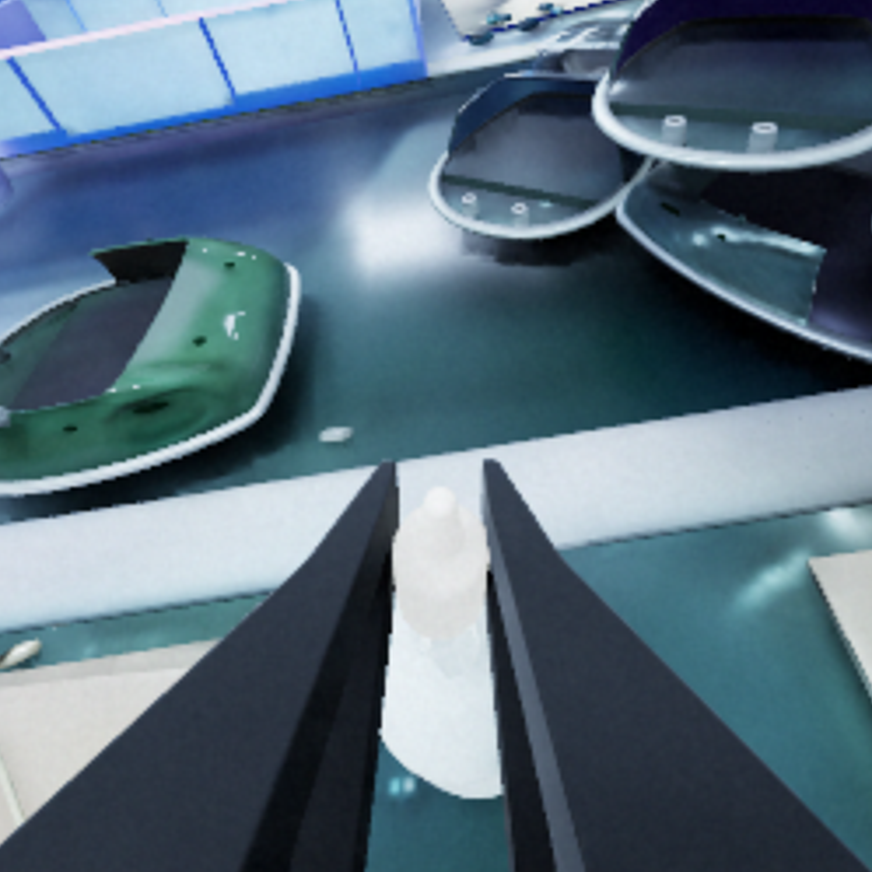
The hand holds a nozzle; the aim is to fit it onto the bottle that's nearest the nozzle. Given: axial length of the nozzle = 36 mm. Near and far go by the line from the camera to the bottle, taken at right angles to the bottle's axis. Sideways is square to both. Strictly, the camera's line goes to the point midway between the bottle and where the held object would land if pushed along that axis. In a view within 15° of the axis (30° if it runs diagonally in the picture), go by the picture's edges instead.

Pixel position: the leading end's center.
(441, 587)
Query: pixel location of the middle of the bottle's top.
(438, 621)
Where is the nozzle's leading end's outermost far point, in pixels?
(419, 547)
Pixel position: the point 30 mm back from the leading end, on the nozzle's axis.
(435, 515)
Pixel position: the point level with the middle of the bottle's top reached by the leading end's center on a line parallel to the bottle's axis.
(456, 616)
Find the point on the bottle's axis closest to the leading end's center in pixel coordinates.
(421, 592)
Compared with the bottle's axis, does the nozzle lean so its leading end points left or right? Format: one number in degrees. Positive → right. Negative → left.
-8
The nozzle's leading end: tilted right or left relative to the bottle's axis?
left
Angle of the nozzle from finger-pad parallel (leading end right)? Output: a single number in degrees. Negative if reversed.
1
